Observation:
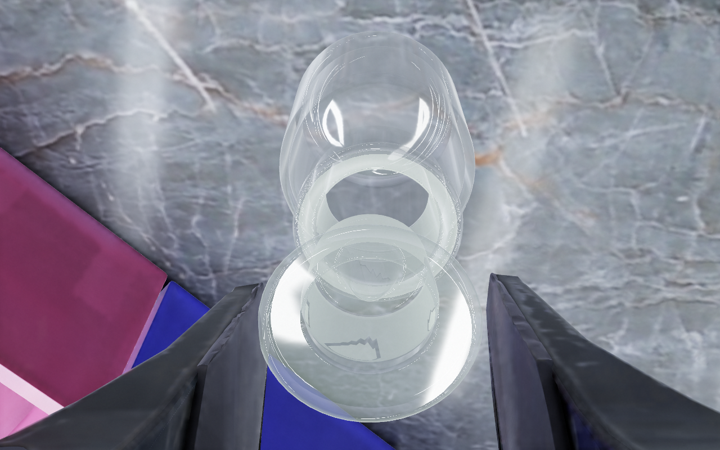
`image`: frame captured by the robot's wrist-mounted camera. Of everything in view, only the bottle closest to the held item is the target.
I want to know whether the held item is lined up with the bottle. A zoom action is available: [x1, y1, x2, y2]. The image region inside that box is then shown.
[270, 120, 510, 360]
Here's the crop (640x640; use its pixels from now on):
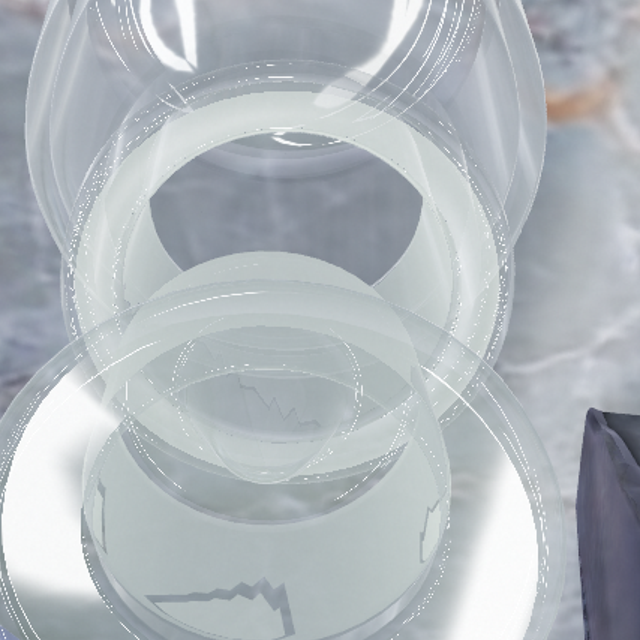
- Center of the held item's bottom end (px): (265, 392)
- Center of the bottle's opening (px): (287, 289)
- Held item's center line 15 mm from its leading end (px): (266, 498)
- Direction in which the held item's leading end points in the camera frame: [0.01, -0.43, 0.91]
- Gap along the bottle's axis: 0.83 cm
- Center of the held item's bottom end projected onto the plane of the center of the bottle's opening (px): (266, 340)

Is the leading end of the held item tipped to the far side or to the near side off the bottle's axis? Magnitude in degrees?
0.4° to the near side

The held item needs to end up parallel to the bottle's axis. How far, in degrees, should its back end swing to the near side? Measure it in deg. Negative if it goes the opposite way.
0.4

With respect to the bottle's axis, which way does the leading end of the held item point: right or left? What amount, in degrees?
0.3° left

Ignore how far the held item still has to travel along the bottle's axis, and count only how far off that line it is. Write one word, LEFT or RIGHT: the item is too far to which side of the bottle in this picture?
LEFT

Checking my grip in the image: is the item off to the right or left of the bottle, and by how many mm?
Left, 1.6 mm

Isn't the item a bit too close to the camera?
No

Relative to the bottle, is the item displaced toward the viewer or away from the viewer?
Away from the viewer
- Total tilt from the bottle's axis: 0.5°
